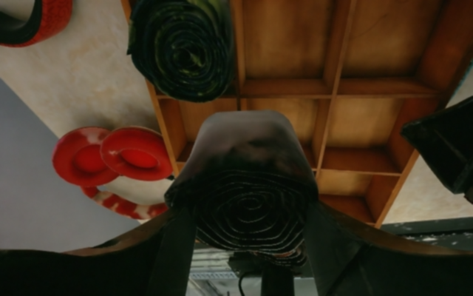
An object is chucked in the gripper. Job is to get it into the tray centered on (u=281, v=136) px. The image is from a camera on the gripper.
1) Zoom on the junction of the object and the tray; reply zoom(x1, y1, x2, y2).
zoom(80, 0, 360, 280)
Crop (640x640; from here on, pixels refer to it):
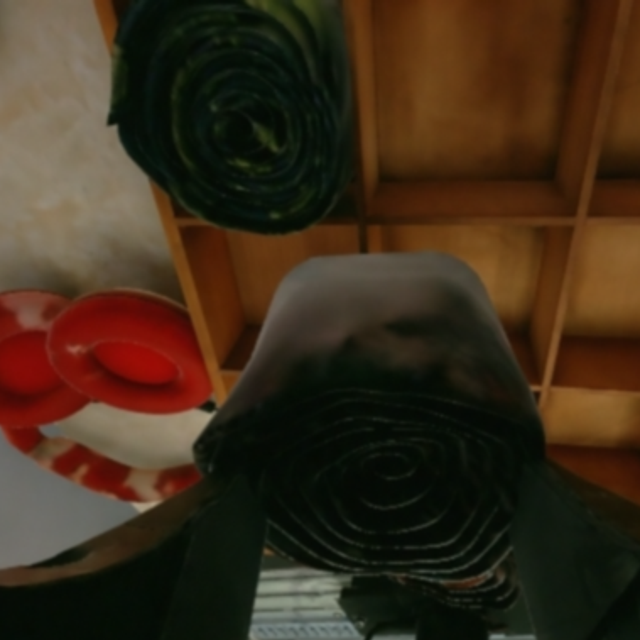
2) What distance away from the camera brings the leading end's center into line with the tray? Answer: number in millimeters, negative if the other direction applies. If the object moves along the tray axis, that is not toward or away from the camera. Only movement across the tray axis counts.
+4
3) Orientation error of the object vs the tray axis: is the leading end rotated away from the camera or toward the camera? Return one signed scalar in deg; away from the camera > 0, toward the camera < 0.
+1
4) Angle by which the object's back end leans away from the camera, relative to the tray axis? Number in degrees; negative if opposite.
-1
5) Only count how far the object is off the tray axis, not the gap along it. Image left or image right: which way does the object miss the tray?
Image left
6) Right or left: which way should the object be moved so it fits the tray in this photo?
right
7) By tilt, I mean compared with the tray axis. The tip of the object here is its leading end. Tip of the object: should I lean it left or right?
Right.
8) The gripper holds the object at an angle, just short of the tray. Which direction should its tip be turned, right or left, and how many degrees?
Right, 7 degrees
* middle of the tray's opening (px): (461, 312)
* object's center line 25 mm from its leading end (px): (380, 391)
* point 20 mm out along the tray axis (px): (462, 337)
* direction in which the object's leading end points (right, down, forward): [0.03, -0.56, 0.83]
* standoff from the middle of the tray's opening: 37 mm
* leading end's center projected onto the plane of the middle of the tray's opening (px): (389, 300)
